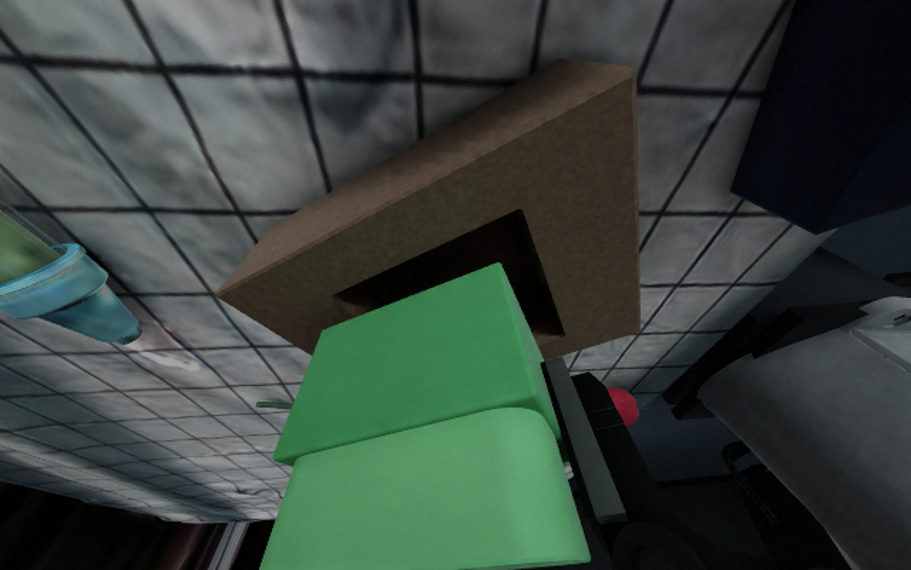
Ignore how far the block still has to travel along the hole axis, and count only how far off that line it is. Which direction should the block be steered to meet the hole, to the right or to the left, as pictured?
It should be steered to the right.

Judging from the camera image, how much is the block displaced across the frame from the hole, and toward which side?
7 mm toward the left

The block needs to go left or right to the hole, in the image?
Right

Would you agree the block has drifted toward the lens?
No
